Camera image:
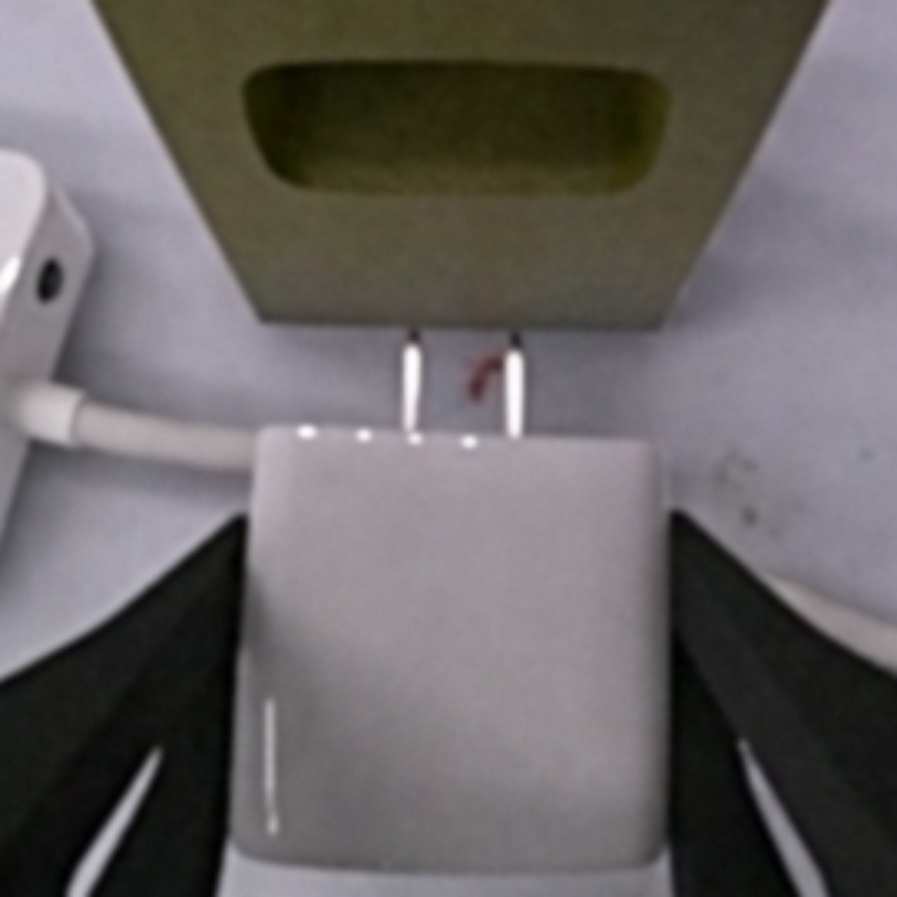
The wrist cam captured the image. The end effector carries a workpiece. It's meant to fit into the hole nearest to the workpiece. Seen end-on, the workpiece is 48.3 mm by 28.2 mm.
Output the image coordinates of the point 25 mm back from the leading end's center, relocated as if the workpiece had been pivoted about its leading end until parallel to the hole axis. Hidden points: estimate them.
[458, 529]

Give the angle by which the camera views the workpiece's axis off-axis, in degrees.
71.0

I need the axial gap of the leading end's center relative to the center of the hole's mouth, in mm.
20.8

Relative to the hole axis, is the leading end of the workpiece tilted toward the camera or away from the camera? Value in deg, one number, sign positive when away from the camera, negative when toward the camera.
-0.7

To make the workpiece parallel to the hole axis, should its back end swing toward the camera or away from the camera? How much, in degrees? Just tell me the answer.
0.7 degrees toward

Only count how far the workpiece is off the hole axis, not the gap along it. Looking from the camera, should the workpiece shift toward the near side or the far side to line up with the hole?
Near side

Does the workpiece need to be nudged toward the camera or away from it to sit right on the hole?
Toward it

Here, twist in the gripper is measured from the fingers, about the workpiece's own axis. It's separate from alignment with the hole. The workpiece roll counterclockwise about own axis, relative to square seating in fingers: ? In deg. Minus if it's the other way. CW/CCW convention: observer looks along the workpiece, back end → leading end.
-3.6

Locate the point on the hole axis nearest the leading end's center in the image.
[451, 292]

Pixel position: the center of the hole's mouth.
[455, 135]

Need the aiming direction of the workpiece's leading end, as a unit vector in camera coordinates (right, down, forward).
[0.03, -0.90, 0.44]

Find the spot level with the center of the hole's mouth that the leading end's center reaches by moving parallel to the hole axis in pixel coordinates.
[467, 190]

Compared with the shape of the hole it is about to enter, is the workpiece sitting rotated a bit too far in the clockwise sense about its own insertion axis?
Yes

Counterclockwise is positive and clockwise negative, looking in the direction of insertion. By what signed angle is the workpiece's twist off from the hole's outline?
-4.3°

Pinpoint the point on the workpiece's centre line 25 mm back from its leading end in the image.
[457, 529]

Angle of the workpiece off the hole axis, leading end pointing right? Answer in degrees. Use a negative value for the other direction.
0.4
